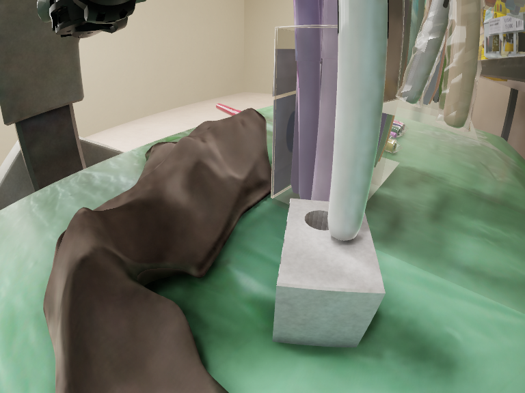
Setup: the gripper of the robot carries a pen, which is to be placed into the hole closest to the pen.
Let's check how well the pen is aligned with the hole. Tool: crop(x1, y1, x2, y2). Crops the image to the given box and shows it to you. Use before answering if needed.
crop(280, 110, 470, 300)
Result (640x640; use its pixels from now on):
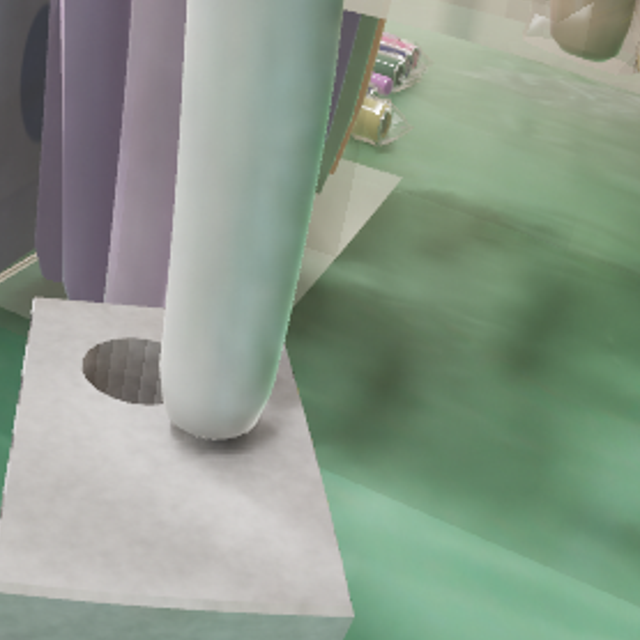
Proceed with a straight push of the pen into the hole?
Not yet. Tilt the pen's upper end 2 deg further from the camera, pivoting on its lower end. Shift the pen 7.7 mm to the left and 8.2 mm further from the camera. Then slide it straight in.
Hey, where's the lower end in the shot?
(208, 418)
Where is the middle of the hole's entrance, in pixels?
(140, 369)
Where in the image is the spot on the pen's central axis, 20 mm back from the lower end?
(239, 231)
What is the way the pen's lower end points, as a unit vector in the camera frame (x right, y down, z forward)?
[0.03, 0.85, 0.52]
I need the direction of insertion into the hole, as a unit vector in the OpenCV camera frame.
[-0.01, 0.87, 0.50]
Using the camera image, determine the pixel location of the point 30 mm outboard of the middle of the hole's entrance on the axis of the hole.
(177, 90)
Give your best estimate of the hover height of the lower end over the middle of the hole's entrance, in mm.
1.4
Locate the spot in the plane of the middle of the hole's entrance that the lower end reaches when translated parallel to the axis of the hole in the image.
(206, 430)
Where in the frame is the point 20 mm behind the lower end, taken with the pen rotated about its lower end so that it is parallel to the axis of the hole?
(247, 228)
